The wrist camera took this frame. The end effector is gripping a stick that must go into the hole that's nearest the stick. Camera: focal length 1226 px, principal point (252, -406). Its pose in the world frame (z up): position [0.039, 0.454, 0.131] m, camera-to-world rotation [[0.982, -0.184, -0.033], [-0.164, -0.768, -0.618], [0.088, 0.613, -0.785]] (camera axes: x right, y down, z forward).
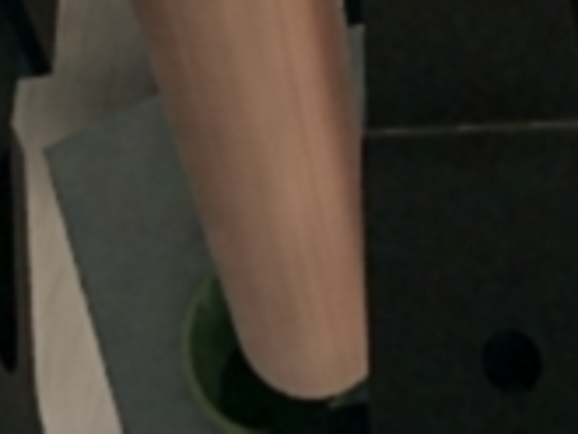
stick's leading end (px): (314, 316)
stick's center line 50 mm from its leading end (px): (268, 128)
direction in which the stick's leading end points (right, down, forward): [0.14, 0.81, 0.57]
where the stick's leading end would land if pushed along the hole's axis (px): (317, 325)

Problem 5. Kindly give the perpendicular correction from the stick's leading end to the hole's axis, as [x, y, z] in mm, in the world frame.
[-7.2, 0.0, 0.3]

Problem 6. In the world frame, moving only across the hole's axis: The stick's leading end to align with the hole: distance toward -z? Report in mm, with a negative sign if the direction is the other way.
0

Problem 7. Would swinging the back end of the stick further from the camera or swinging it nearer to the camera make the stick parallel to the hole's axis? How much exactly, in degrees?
nearer, 3.3°

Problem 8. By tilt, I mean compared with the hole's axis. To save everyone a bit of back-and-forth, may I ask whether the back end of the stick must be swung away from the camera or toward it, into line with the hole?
Toward

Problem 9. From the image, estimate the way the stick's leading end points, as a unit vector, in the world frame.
[-0.03, -1.00, 0.07]

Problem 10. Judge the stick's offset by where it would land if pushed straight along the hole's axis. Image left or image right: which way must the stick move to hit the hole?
Image left
